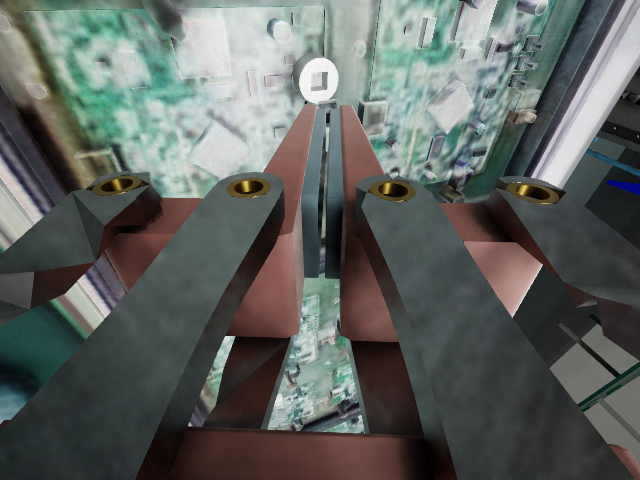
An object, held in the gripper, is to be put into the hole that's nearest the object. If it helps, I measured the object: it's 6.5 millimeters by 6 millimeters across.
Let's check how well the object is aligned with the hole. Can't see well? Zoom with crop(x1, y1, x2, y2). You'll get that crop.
crop(250, 40, 370, 160)
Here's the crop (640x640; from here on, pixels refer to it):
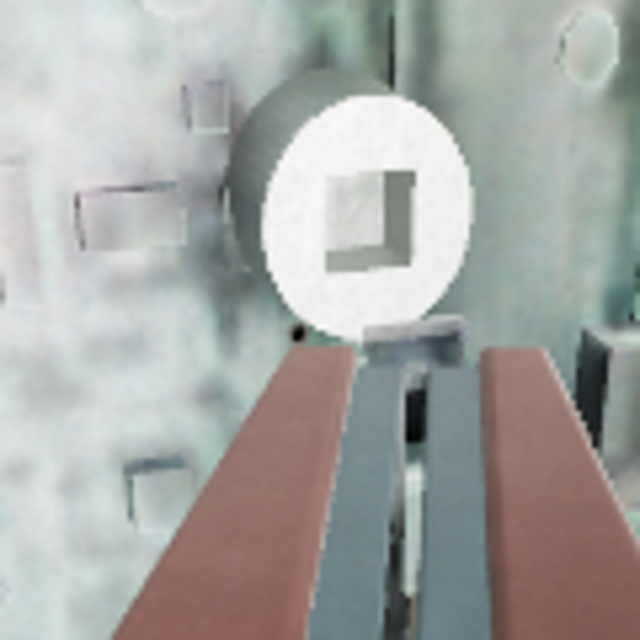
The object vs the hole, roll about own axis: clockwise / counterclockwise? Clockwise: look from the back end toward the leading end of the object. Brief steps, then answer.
Across its leading end, its midline runs from [369, 368] to [469, 355]
Matched to the hole, that would run from [369, 361] to [469, 362]
So it's rolled about 8° counterclockwise
Answer: counterclockwise
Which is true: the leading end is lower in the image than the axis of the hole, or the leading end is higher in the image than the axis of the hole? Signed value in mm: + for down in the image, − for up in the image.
1.7
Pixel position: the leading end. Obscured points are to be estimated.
[419, 361]
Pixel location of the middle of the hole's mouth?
[369, 222]
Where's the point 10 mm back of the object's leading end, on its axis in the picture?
[416, 413]
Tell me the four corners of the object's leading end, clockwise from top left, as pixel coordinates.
[363, 325], [464, 312], [472, 397], [375, 409]
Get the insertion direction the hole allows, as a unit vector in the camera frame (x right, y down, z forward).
[-0.36, -0.62, 0.69]
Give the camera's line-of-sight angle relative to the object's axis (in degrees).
17°
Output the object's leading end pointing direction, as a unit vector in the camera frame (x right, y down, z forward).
[0.04, -0.64, 0.77]
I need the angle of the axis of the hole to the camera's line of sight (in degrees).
25°
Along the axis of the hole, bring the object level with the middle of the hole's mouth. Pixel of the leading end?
[293, 255]
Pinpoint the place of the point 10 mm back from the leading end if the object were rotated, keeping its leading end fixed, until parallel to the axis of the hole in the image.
[482, 414]
